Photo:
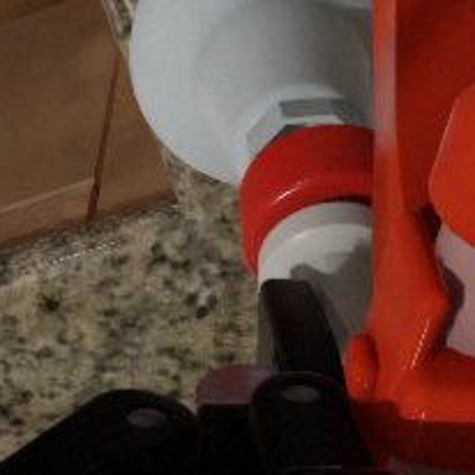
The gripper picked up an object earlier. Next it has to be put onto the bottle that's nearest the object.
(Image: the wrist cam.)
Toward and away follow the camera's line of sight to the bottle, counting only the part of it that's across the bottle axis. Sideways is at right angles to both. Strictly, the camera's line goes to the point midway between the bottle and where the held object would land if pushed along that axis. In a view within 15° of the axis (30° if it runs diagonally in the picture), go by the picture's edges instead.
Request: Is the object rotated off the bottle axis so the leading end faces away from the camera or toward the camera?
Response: Toward
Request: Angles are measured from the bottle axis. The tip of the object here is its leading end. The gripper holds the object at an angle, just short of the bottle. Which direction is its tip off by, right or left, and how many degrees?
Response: Right, 5 degrees
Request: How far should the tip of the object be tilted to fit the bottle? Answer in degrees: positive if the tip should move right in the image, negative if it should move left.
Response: -5°
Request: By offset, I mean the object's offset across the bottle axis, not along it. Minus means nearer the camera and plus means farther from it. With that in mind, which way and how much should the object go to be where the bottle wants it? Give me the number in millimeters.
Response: +8 mm
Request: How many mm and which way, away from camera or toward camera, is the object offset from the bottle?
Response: 8 mm toward the camera.
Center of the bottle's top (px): [309, 171]
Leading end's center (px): [327, 195]
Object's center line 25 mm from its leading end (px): [343, 288]
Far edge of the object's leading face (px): [348, 256]
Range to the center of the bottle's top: 23.0 cm
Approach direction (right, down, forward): [0.06, -0.42, 0.91]
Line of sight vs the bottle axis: 24 deg
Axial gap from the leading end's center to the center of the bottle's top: 3.0 cm
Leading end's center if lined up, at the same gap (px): [328, 232]
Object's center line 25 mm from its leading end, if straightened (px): [347, 257]
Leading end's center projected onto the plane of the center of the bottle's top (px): [308, 138]
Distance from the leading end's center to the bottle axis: 0.8 cm
